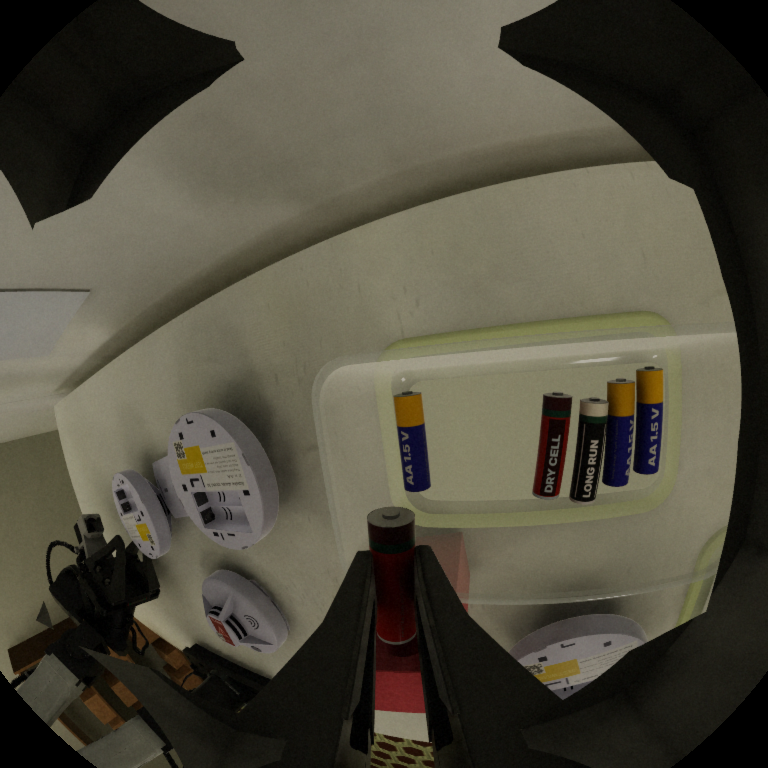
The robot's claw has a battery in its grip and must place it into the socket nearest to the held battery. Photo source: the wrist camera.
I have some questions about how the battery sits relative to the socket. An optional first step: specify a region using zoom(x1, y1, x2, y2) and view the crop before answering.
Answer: zoom(290, 530, 470, 710)
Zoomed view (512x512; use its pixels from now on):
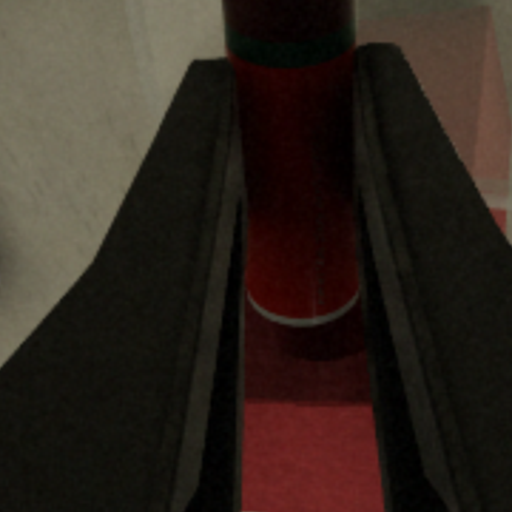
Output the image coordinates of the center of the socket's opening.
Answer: [331, 316]
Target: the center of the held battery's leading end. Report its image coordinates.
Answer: [303, 288]
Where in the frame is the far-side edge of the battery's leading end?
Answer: [292, 253]
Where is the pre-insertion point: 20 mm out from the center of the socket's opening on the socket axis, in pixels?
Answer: [297, 214]
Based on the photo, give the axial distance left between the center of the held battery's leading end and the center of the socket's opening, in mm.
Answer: 9.2 mm
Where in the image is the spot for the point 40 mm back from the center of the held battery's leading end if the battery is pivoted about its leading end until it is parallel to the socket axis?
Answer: [219, 38]
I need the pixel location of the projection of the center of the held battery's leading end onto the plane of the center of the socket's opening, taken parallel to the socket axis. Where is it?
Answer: [319, 332]
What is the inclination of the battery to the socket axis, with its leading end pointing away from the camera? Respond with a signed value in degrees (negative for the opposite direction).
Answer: 3
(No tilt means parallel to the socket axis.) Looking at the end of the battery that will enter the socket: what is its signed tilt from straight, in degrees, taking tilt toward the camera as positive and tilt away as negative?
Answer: -3°
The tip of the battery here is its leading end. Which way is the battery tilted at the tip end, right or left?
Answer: Left
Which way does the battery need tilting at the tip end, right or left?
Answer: Right
